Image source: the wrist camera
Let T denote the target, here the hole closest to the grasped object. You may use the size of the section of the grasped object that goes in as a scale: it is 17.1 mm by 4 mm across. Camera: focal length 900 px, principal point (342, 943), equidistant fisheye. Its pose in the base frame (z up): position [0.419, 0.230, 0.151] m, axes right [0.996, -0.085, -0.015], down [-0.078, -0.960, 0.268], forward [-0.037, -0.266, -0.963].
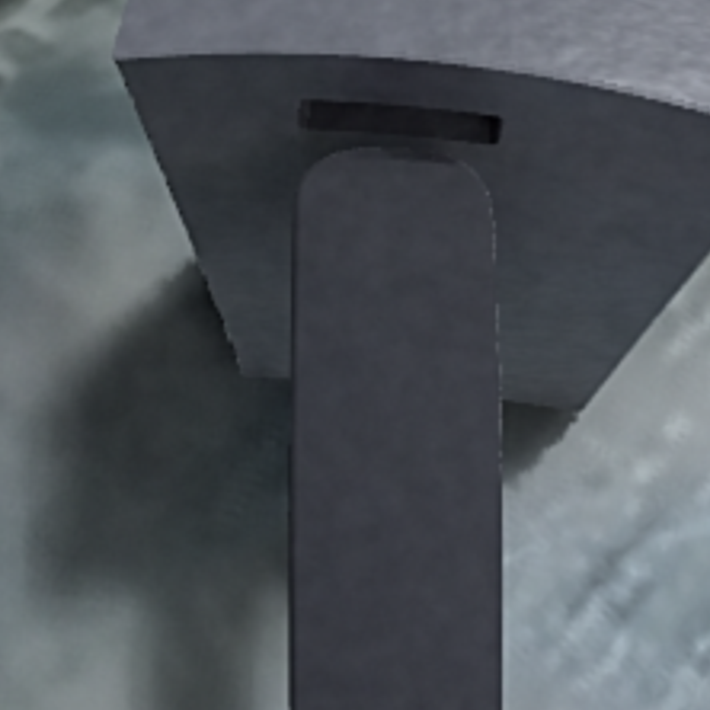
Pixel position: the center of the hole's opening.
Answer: (398, 120)

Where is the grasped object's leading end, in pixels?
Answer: (391, 158)

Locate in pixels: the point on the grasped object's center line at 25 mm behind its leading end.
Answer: (394, 394)

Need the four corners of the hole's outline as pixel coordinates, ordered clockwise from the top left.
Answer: (293, 99), (505, 117), (498, 146), (297, 129)

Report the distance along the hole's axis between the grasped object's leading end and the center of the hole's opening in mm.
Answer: 3.4 mm

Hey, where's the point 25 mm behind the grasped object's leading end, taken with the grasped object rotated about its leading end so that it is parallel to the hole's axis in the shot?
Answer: (366, 395)

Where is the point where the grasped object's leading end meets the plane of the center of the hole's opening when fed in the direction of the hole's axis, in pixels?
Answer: (394, 131)

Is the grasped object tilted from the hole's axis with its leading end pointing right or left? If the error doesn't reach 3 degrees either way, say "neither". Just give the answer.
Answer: Left

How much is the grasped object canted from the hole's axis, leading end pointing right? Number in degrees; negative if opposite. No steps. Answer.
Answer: -5

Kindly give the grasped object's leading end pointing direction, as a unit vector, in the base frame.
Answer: [0.09, 1.00, -0.02]

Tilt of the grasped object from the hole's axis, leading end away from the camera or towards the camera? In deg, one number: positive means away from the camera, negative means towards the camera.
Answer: 1

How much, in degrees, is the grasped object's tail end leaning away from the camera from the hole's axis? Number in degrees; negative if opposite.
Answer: -1

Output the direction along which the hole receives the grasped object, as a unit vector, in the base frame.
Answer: [0.18, 0.98, 0.00]

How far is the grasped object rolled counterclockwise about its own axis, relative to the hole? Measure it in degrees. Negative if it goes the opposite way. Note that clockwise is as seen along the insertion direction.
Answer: -1

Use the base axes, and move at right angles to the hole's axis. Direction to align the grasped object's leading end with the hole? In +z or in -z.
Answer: +z

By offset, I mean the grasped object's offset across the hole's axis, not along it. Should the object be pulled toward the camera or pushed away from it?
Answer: pulled

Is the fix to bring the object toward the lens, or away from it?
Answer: Toward the lens, 1.9 mm.
